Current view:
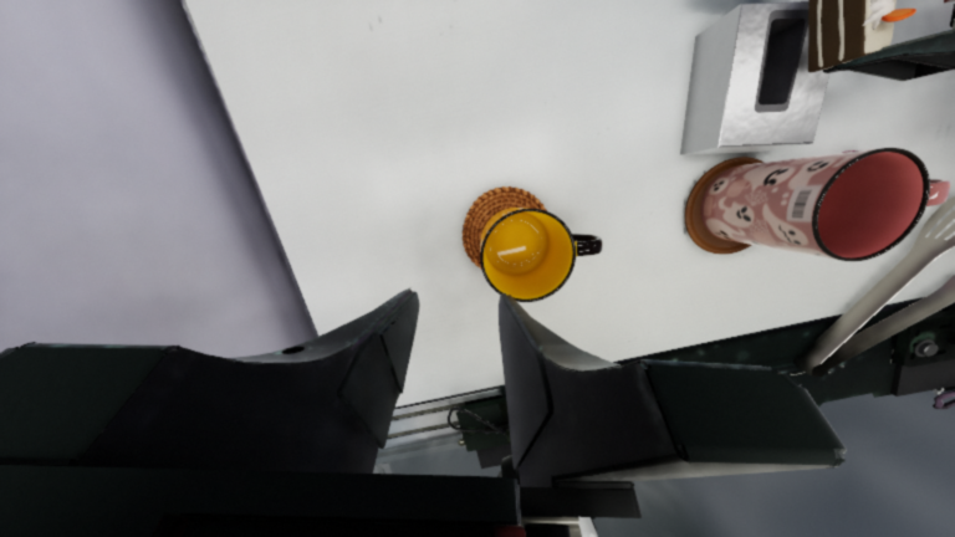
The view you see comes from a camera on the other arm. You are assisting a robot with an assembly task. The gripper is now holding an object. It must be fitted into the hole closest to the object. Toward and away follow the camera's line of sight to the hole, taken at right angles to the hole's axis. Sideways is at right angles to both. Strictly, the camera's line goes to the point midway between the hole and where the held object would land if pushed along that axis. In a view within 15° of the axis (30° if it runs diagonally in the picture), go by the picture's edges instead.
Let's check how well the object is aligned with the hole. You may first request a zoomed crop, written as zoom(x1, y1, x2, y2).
zoom(750, 0, 910, 160)
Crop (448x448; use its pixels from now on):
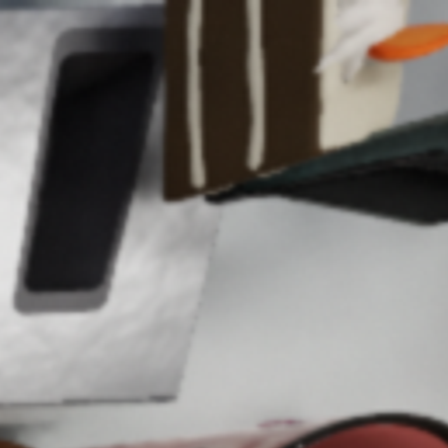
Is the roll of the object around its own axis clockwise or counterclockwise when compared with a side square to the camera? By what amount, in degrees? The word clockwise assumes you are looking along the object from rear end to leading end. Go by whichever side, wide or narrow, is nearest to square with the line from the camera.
clockwise, 7°
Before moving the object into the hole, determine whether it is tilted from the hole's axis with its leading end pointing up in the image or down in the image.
up
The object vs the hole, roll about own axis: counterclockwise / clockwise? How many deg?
counterclockwise, 14°
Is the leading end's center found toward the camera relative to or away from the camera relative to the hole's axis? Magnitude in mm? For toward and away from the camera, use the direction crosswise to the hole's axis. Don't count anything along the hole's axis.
away, 8.6 mm
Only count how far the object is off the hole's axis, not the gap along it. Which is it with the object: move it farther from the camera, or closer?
Move it closer to the camera, 8.6 mm.
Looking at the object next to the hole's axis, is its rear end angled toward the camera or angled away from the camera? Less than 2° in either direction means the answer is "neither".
away
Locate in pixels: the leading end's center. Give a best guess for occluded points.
(196, 76)
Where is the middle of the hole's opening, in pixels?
(86, 175)
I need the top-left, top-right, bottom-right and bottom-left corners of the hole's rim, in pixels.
(61, 53), (157, 49), (107, 290), (17, 293)
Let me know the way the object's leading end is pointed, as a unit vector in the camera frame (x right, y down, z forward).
[-0.09, -0.25, 0.96]
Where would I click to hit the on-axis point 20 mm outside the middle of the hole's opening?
(155, 145)
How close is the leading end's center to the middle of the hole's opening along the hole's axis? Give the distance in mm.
24.7 mm
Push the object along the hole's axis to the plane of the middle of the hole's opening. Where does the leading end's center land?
(106, 120)
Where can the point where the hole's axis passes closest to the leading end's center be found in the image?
(172, 138)
